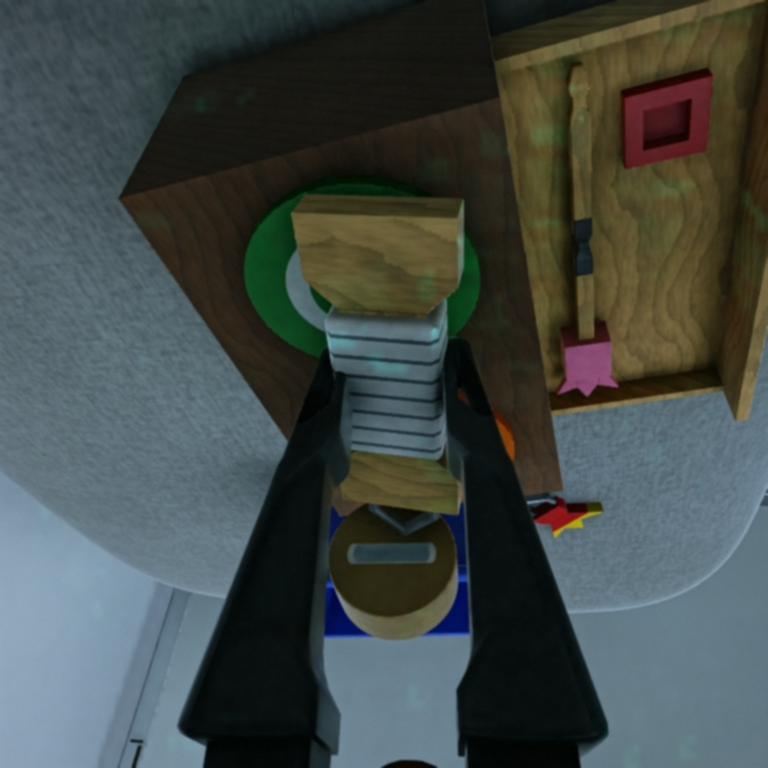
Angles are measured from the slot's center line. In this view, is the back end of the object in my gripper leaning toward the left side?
No

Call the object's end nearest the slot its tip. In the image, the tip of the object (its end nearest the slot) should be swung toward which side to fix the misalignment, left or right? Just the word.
right

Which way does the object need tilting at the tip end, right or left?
Right

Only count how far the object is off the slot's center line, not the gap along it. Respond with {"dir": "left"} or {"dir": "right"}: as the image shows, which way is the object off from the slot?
{"dir": "right"}

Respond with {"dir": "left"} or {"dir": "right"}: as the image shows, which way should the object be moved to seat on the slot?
{"dir": "left"}

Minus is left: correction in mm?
-5.0 mm

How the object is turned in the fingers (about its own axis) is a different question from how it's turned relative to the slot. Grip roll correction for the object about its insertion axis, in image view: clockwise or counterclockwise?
counterclockwise

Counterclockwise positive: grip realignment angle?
+11°

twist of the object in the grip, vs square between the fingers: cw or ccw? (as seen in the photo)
cw

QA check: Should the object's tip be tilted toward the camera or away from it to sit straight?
The tip should be tilted 9° away from the camera.

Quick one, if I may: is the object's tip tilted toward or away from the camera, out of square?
Toward

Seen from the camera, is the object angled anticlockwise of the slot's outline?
No

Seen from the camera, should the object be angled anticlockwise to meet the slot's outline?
Yes

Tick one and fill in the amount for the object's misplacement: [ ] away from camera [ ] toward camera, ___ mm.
Away from camera, 4.3 mm
